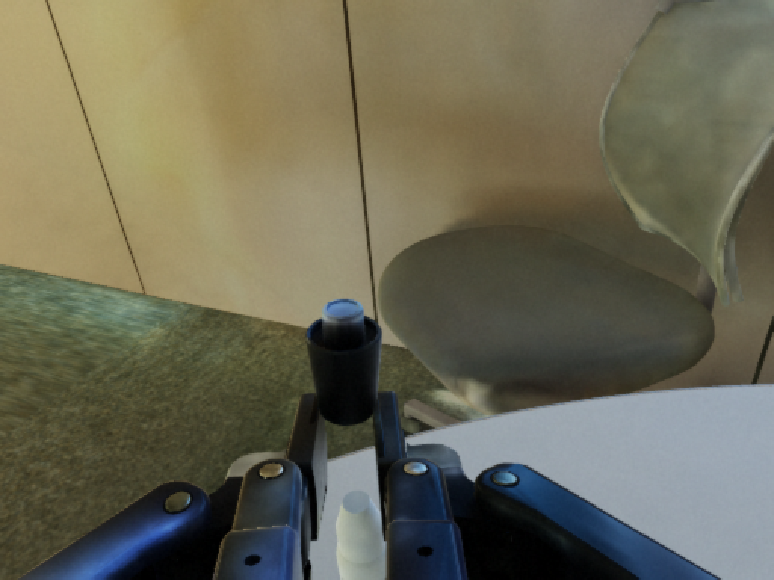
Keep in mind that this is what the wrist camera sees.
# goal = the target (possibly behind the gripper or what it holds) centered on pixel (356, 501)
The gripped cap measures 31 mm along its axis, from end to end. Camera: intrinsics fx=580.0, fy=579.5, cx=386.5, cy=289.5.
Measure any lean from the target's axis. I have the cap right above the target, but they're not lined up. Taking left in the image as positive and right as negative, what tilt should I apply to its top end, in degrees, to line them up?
4°

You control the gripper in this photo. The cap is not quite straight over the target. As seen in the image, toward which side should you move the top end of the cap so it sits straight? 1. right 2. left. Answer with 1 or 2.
2

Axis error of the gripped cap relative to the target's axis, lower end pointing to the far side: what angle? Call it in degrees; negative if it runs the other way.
-2

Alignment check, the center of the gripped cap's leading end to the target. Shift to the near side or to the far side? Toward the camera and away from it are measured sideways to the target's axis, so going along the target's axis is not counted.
near side

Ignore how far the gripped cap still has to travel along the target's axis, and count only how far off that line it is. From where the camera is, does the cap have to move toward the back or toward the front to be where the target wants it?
front
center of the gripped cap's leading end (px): (347, 407)
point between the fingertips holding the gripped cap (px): (349, 421)
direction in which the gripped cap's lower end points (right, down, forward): [0.01, 0.88, 0.47]
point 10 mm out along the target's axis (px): (352, 477)
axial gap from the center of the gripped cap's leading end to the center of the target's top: 32.9 mm
